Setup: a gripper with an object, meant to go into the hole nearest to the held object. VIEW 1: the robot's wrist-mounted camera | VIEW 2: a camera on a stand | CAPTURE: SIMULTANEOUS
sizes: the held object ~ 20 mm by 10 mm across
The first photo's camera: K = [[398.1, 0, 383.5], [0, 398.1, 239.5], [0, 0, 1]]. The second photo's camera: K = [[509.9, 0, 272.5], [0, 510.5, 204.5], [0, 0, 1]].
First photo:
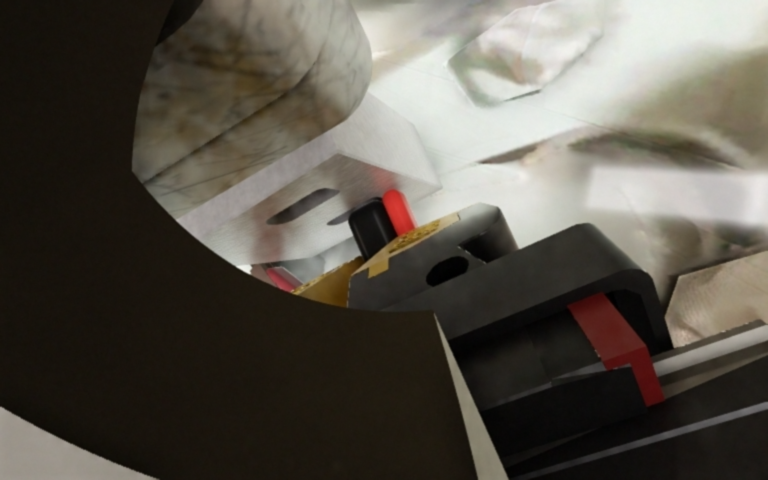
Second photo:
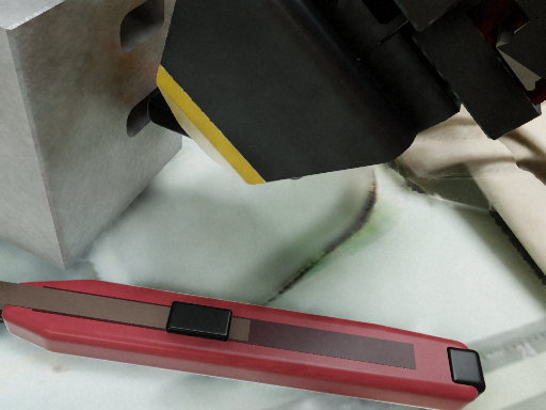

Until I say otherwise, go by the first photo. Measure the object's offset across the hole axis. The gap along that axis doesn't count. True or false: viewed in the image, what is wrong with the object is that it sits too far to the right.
True

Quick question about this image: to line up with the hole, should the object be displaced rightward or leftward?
It should be displaced leftward.

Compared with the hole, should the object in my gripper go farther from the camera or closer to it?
It should go farther from the camera.
